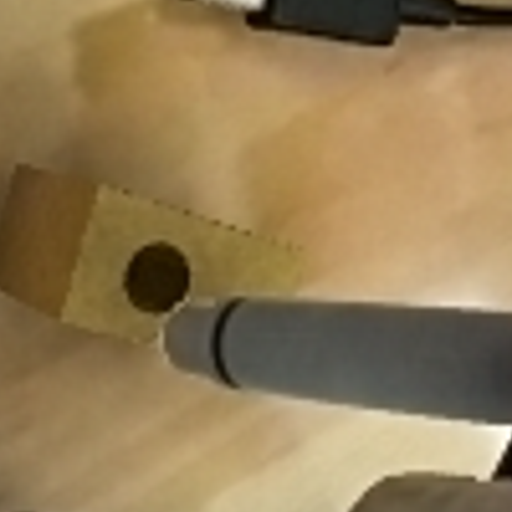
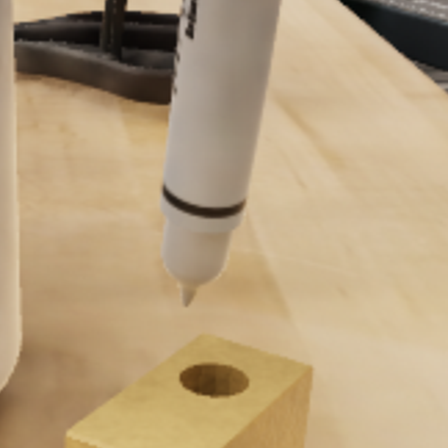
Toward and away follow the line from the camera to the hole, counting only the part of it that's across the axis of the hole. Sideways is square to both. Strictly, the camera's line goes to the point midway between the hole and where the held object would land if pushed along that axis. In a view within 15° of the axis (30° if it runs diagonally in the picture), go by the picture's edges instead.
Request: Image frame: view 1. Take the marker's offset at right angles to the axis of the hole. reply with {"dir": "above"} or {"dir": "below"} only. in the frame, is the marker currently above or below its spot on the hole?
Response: {"dir": "below"}
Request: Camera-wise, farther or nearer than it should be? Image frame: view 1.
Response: Nearer
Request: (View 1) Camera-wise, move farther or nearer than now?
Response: Farther
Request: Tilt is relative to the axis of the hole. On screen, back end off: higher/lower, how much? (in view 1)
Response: Higher, 11°
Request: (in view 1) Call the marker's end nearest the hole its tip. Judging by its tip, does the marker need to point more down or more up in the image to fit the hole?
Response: up
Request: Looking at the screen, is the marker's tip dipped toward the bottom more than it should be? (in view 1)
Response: Yes
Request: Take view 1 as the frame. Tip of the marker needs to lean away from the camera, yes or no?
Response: Yes
